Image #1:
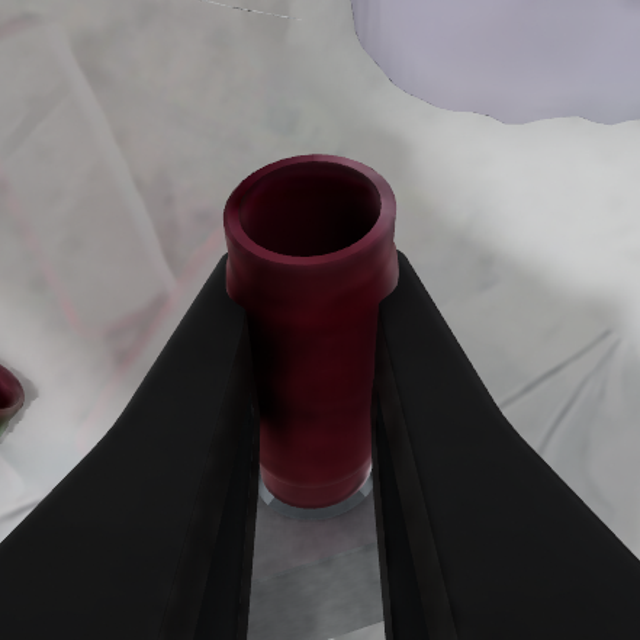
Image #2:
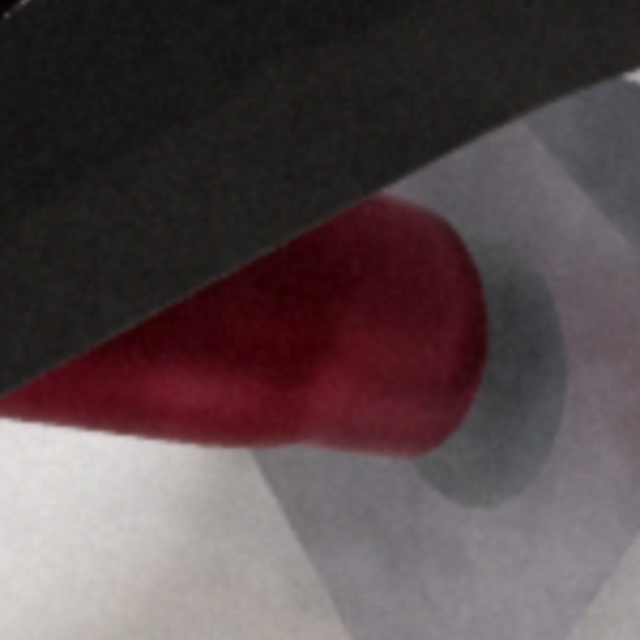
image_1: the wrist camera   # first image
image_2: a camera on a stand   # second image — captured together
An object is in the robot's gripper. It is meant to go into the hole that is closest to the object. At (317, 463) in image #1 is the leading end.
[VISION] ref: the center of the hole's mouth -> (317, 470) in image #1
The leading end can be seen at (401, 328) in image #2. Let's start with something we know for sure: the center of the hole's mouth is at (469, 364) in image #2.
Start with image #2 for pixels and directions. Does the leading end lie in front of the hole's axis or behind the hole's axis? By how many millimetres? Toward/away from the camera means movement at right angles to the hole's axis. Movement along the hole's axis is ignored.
In front, 1.6 mm
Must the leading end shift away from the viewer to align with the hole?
Yes
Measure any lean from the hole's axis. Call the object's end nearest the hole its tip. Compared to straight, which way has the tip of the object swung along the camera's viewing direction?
Away from the camera
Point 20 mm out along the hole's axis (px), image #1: (317, 397)
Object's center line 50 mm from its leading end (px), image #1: (311, 254)
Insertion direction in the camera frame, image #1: [-0.05, 0.65, 0.76]
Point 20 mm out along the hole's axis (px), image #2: (143, 315)
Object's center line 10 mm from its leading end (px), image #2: (245, 294)
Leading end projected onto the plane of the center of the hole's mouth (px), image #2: (491, 343)
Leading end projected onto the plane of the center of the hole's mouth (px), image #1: (317, 484)
